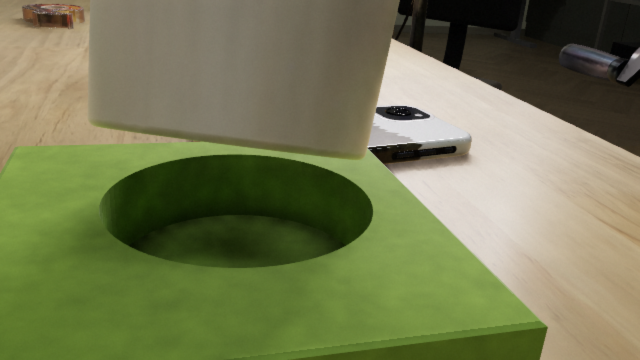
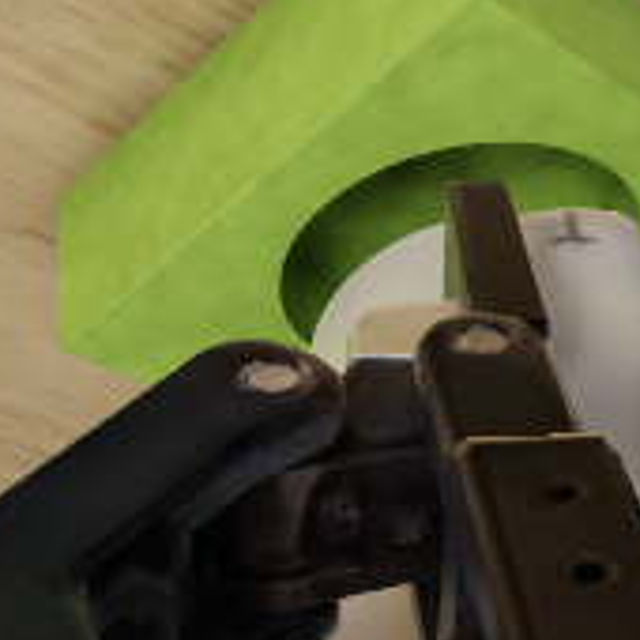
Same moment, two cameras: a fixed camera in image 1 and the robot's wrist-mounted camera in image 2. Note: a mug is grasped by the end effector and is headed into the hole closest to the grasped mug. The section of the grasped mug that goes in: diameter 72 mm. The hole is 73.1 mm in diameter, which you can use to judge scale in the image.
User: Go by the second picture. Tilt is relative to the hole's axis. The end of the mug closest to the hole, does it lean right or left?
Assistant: It leans right.

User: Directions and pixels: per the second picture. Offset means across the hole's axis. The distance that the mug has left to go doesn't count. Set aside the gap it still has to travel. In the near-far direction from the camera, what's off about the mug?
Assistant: It's too far from the camera.

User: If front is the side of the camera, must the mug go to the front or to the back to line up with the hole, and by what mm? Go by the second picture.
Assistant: To the front, 6.4 mm.

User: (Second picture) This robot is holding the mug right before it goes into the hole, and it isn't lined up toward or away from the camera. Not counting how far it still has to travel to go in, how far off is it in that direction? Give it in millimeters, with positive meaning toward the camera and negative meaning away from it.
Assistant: -6.4 mm

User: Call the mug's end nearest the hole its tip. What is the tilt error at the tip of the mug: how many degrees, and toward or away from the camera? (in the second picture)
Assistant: 19° away from the camera

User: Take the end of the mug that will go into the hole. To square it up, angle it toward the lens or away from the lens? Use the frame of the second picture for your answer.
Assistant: Toward the lens

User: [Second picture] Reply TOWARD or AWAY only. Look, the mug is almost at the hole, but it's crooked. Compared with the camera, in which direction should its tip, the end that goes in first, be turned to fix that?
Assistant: TOWARD
